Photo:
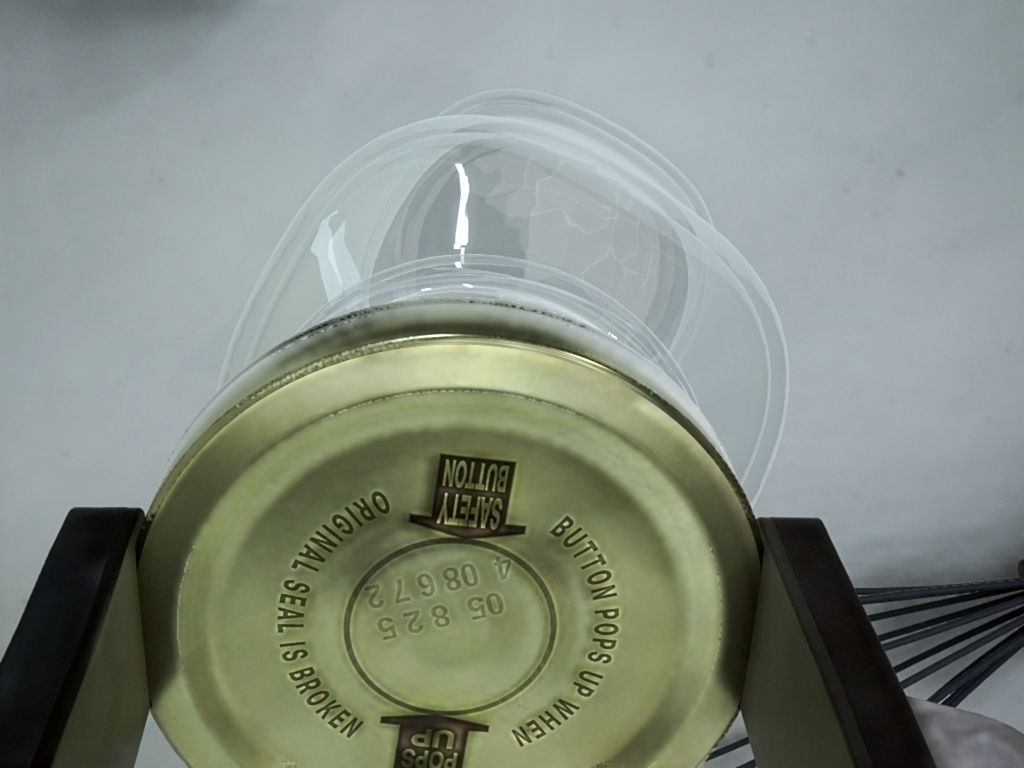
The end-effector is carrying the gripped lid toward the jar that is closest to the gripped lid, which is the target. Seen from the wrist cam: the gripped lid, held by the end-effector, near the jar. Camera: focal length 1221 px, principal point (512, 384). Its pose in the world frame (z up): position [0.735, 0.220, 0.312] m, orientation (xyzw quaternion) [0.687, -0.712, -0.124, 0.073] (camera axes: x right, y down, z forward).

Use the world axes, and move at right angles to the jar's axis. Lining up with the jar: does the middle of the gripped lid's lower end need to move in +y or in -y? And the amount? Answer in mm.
0 mm
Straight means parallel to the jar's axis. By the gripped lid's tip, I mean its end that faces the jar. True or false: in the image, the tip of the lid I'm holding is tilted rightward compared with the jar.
False
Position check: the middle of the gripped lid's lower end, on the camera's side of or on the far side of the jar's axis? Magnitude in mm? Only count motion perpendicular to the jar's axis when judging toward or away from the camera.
1 mm to the far side
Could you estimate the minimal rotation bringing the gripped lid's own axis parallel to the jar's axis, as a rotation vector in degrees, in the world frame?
[-7, 8, 0]
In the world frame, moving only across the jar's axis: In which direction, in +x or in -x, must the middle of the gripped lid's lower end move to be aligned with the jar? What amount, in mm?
1 mm +x
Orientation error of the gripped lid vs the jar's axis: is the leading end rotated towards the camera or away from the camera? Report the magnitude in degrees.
5.7° towards
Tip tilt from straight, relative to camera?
5.7° toward the camera.
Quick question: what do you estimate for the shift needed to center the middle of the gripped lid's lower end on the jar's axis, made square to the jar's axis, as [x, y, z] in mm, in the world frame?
[0.5, -0.1, 0.0]
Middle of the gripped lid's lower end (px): (451, 577)
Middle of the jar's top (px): (465, 524)
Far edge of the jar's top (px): (409, 733)
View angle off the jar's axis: 23.4°
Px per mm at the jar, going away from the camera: 7.7
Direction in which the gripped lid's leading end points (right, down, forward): [-0.06, -0.40, 0.91]
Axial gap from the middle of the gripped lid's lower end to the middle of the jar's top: 14 mm
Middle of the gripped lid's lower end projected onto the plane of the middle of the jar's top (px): (464, 528)
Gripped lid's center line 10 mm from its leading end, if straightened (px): (440, 619)
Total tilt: 10.8°
